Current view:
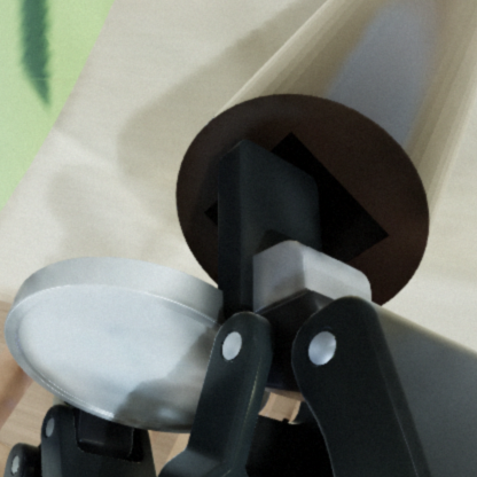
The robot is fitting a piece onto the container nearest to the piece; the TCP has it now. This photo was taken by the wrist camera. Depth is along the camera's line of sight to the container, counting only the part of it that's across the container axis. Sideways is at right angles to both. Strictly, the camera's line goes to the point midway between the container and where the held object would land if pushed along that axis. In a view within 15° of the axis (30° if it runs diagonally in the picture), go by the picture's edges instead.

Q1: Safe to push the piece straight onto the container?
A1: No. Swing the piece's tail end 17° to the left and 7° toward the viewer, pivoting on its leading end. Move the piece 11.6 mm to the right and 23.8 mm toward the viewer. Then guide it straight on.
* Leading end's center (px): (141, 344)
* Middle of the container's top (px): (290, 223)
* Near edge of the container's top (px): (369, 117)
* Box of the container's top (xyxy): [175, 94, 430, 324]
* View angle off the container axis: 35°
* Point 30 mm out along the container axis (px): (238, 307)
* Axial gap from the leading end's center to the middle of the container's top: 31.2 mm
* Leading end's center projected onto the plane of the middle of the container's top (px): (200, 263)
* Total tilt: 18°
